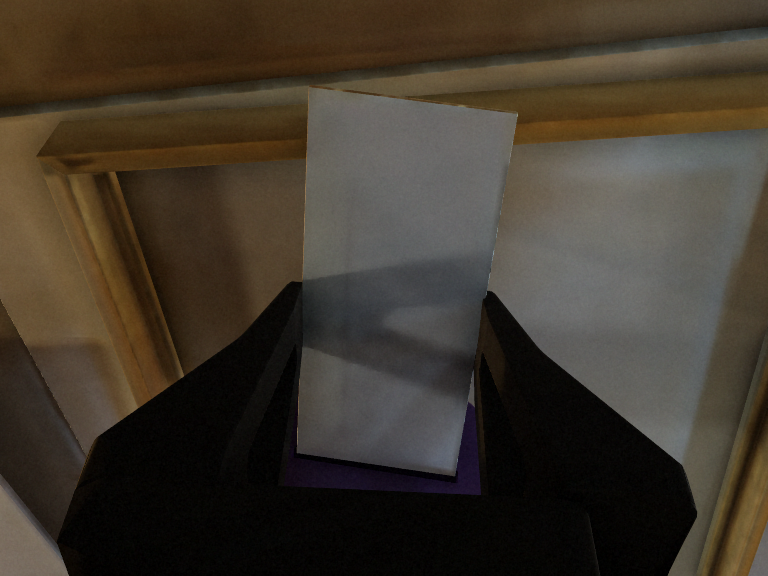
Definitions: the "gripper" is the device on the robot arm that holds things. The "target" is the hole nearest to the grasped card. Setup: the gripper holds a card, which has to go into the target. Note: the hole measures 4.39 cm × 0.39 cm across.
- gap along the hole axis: 2.4 mm

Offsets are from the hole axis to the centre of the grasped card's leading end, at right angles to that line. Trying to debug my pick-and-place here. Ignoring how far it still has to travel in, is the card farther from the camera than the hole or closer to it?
Closer

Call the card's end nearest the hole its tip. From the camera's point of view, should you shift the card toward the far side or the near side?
The far side

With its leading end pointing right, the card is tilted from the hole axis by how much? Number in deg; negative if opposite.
-1

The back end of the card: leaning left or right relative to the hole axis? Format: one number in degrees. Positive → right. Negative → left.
1

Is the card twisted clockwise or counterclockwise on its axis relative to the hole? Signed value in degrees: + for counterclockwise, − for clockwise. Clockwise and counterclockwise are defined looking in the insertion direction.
0

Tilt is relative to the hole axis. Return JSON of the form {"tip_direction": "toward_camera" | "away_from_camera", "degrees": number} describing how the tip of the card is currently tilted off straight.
{"tip_direction": "toward_camera", "degrees": 8}
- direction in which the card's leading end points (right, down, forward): [-0.08, 0.85, 0.51]

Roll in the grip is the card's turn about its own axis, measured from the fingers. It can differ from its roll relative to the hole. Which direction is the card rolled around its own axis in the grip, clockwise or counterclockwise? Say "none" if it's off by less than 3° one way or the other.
clockwise
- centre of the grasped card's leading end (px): (375, 464)
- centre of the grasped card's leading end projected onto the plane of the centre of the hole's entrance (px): (374, 470)
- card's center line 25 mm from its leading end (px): (383, 386)
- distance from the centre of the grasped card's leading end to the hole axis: 2.0 mm
